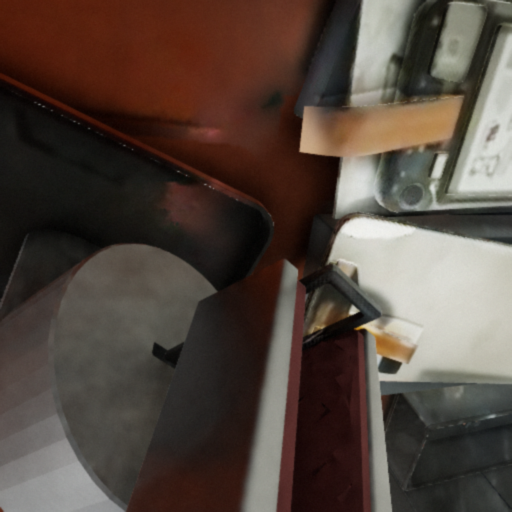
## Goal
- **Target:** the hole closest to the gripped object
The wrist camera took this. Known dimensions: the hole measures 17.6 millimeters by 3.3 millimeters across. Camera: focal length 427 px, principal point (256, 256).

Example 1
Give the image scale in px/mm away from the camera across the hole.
2.9

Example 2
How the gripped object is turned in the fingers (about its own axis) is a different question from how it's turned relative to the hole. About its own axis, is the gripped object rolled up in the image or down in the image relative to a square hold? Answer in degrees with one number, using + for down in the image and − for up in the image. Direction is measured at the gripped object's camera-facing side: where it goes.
0

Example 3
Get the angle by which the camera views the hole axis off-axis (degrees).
50°

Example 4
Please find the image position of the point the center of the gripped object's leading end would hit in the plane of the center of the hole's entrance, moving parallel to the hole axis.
(183, 374)

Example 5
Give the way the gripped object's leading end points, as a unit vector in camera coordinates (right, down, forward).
[-0.73, 0.46, 0.51]

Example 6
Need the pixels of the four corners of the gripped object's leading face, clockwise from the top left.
(163, 352), (216, 382), (215, 388), (162, 358)

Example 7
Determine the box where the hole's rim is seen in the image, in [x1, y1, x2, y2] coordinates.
[152, 343, 207, 385]

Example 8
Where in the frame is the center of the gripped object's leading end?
(190, 371)

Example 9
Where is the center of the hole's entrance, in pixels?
(181, 365)

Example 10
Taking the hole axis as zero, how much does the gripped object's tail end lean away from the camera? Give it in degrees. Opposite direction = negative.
-6

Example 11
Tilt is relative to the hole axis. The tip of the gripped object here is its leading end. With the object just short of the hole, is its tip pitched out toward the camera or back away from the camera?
Back away from the camera

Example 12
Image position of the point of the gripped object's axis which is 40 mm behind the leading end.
(336, 299)

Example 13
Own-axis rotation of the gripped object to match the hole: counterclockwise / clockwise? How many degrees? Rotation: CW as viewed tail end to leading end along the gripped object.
counterclockwise, 1°

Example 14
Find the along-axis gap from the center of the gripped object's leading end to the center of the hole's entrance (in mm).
2 mm

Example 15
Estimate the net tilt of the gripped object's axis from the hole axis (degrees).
7°
